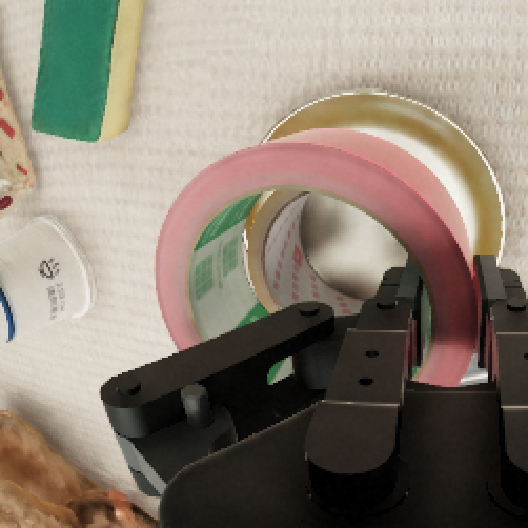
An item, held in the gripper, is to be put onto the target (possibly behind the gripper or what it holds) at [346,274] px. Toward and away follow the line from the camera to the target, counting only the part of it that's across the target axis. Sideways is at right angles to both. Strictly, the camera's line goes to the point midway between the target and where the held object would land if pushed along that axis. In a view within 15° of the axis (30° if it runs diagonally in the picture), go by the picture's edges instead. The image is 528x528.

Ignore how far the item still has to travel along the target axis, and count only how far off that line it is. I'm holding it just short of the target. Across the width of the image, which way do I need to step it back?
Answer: To the right.
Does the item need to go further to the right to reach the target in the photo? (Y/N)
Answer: Y
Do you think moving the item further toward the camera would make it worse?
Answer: Yes
